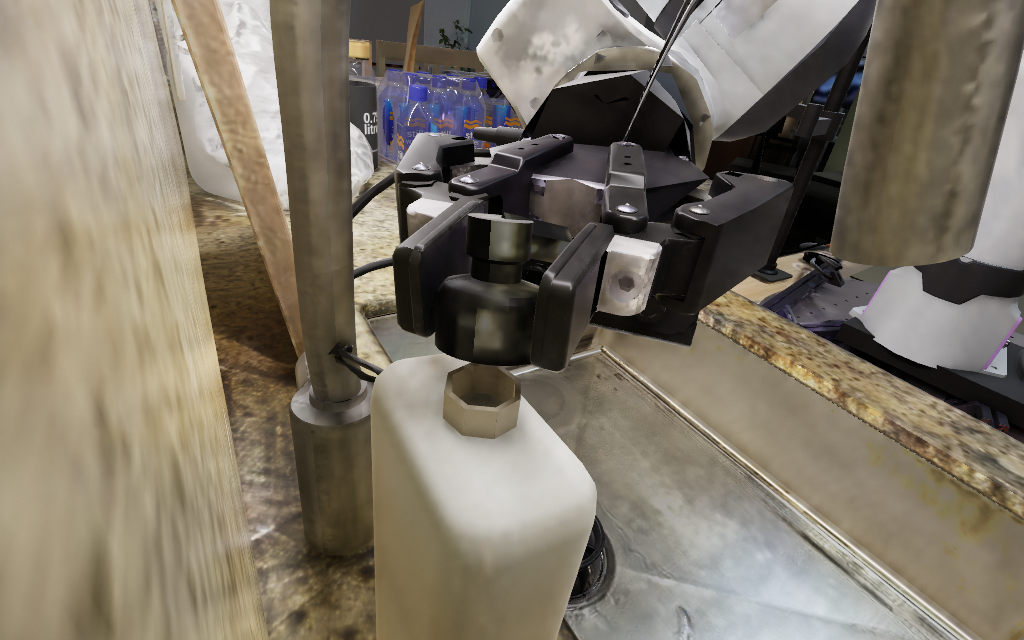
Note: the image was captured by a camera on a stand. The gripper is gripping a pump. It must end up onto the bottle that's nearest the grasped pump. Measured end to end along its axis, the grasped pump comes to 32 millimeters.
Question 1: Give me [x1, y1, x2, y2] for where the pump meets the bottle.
[280, 160, 640, 520]
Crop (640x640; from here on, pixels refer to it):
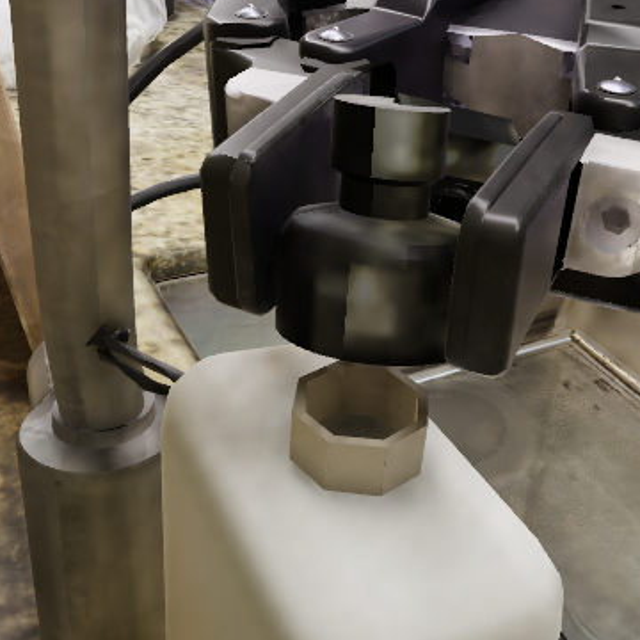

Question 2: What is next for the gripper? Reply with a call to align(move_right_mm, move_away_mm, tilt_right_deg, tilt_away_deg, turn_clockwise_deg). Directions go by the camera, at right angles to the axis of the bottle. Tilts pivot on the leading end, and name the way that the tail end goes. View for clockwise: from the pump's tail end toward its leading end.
align(-0.4, 0.1, 1, -12, 0)

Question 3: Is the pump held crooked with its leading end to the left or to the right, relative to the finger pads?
Right

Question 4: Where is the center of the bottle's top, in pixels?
x=362, y=400

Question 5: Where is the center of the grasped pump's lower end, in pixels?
x=372, y=334

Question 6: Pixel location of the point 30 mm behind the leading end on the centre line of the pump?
x=392, y=105

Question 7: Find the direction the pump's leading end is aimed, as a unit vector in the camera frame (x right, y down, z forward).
[-0.10, 0.95, 0.31]

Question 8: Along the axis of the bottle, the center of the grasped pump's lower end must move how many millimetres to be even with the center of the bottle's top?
11.1 mm

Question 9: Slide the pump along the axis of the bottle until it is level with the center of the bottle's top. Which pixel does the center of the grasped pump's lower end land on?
x=364, y=401

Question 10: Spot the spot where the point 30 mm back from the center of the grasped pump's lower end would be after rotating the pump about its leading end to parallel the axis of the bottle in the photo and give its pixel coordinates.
x=396, y=117
